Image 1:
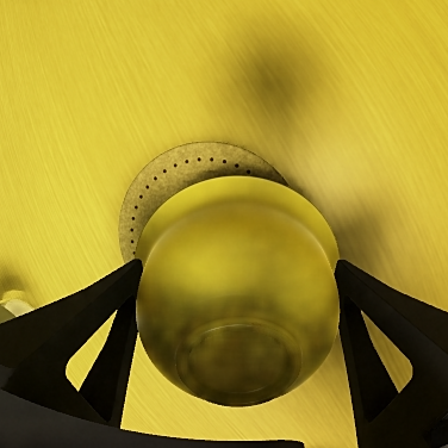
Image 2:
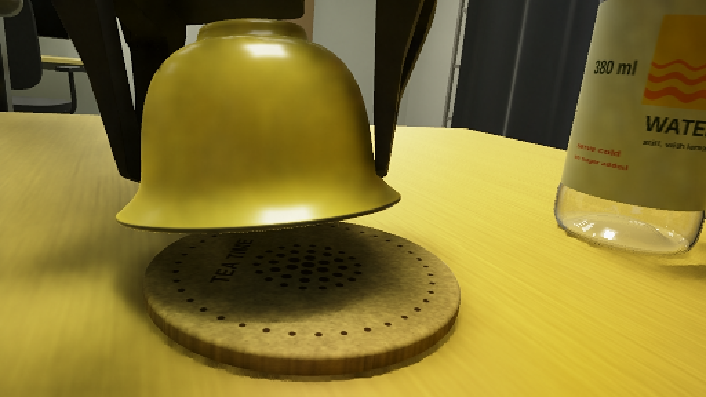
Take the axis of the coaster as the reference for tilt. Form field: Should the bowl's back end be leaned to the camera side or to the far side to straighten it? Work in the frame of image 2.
The back end should be leaned 8° to the camera side.

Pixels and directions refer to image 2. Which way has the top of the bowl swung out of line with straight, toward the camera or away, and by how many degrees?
Away from the camera, 8°

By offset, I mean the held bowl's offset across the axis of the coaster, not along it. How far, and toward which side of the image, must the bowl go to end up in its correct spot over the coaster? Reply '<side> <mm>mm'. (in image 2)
right 14.6mm

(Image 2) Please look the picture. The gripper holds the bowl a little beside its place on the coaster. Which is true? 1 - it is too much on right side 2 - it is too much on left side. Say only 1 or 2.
2

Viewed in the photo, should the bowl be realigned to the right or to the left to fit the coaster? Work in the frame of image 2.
Right

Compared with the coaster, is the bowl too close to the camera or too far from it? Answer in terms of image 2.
Too far

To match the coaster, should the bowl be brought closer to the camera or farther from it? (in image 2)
Closer

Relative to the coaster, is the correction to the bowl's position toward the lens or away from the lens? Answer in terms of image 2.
Toward the lens

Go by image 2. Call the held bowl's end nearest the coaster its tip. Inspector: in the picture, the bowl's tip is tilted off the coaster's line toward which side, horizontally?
Right

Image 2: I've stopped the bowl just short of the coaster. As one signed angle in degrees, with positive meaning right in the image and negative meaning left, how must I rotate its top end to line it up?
6°
